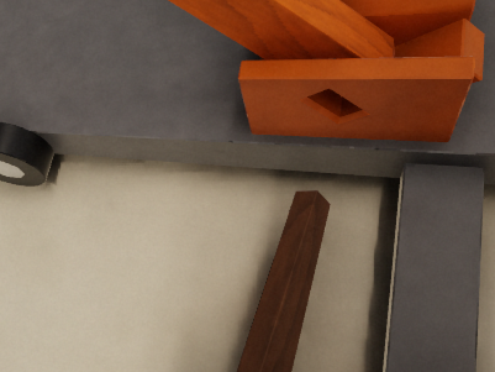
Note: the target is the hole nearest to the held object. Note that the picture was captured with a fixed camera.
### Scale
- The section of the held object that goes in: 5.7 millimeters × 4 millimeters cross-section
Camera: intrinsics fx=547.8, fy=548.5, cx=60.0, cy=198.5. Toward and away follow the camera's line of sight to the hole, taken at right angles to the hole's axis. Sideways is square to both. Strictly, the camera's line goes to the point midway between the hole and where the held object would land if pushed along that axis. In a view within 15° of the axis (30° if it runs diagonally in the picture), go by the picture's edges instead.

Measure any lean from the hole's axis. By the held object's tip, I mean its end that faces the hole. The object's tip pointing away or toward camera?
away
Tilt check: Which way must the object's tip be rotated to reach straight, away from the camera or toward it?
The tip must be rotated 4° toward the camera.
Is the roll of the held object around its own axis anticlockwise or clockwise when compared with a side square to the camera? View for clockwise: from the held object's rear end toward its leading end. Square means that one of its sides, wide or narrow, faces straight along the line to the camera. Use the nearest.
anticlockwise
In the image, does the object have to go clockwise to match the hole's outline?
No.
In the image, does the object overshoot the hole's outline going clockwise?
Yes.
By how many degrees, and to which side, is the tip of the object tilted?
7° to the right
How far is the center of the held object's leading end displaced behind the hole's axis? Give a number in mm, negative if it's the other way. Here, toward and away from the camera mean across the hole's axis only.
1.6
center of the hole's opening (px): (333, 106)
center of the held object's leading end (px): (313, 196)
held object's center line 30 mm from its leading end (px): (264, 370)
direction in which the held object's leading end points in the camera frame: [0.38, -0.88, 0.30]
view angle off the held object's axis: 64 deg
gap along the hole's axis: 16.3 mm
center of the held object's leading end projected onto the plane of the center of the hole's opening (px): (324, 110)
